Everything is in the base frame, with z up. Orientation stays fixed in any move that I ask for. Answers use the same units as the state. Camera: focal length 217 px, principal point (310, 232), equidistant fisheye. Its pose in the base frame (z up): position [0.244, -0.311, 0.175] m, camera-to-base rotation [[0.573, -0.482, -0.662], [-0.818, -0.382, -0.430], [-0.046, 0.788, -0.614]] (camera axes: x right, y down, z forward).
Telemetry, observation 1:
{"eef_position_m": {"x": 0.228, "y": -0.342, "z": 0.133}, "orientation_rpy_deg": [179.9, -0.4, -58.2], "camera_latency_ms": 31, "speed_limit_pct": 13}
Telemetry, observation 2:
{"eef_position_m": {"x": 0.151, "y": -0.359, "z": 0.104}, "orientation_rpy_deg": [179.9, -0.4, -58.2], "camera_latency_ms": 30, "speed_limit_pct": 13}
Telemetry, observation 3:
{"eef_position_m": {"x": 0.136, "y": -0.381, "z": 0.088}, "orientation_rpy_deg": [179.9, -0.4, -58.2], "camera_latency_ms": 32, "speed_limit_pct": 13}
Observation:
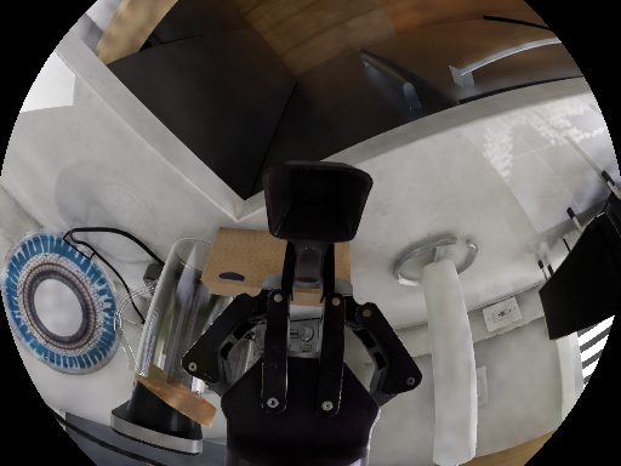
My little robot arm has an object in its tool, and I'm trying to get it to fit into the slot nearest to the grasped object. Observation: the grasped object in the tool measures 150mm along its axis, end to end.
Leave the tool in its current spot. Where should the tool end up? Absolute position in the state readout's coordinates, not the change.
{"x": 0.136, "y": -0.381, "z": 0.088}
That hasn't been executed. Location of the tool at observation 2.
{"x": 0.151, "y": -0.359, "z": 0.104}
